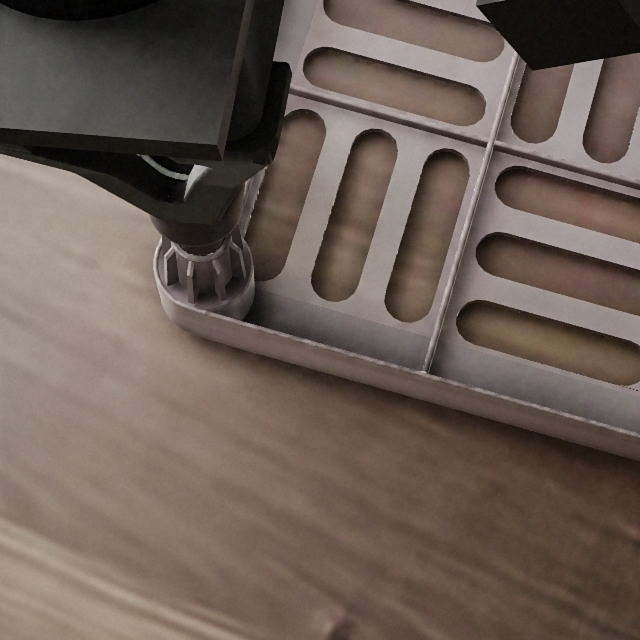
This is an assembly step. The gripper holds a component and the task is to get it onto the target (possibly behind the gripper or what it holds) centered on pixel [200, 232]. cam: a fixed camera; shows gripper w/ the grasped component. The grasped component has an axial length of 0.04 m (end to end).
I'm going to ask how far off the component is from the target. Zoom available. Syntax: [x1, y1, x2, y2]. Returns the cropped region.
[100, 120, 280, 300]
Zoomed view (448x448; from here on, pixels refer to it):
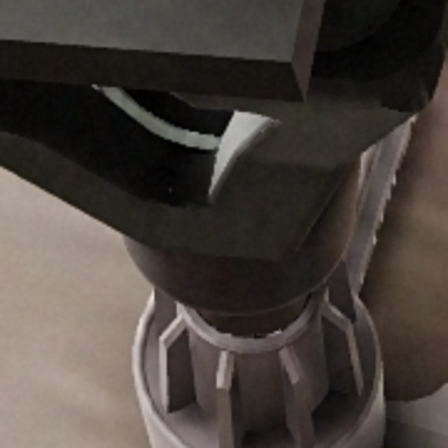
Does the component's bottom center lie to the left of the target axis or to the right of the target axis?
Left
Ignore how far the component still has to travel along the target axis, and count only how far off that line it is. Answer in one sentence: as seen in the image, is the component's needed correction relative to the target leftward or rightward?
Its needed correction is rightward.
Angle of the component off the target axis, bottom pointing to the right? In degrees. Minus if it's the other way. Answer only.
-1.4
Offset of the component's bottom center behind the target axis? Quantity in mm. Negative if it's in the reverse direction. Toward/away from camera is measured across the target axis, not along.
6.1
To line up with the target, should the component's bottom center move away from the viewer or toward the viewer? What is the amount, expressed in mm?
Toward, 6.1 mm
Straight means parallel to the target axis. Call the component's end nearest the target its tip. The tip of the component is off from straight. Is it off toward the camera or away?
toward
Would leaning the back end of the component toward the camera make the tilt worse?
No
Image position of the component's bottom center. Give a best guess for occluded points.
[236, 215]
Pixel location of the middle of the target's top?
[251, 280]
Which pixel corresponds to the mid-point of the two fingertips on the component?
[235, 96]
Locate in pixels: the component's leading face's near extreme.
[243, 322]
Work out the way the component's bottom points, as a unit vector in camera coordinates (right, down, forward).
[-0.05, 0.40, 0.92]
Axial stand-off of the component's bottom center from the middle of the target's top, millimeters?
1.4 mm
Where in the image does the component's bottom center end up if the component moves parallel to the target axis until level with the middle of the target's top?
[236, 220]
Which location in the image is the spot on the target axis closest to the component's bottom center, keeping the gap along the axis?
[250, 274]
